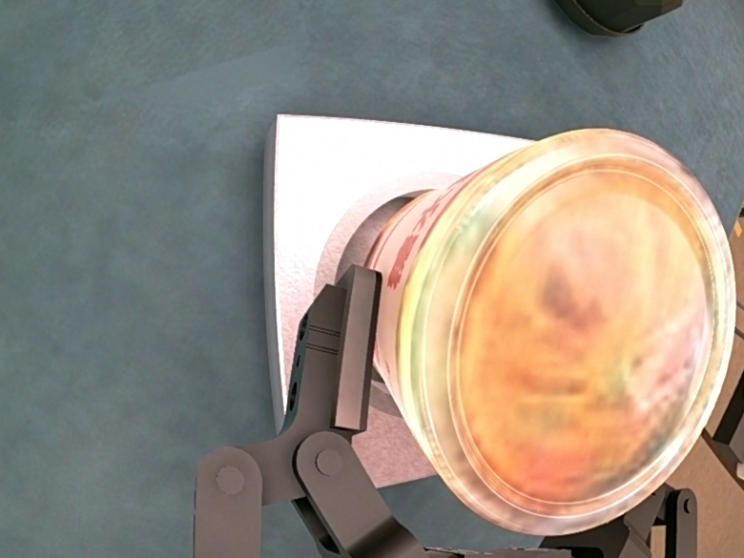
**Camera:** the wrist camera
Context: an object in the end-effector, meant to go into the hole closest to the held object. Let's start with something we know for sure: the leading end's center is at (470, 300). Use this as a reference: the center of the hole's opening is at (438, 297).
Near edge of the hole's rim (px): (334, 279)
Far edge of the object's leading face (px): (560, 317)
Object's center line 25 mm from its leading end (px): (510, 313)
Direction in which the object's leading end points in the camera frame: [-0.48, -0.15, 0.87]
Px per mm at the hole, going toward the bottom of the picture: 2.6
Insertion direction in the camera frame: [-0.53, -0.10, 0.84]
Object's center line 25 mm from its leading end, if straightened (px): (515, 308)
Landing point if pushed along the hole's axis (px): (422, 292)
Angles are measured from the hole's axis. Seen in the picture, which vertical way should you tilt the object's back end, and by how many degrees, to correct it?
Up, 3°
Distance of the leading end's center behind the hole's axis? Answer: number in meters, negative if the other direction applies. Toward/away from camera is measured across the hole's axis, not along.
-0.0074
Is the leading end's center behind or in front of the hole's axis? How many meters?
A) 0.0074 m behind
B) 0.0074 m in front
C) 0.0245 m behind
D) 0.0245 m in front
B
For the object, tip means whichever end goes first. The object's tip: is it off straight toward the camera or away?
Away, by 3°.
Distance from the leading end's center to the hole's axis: 0.0075 m
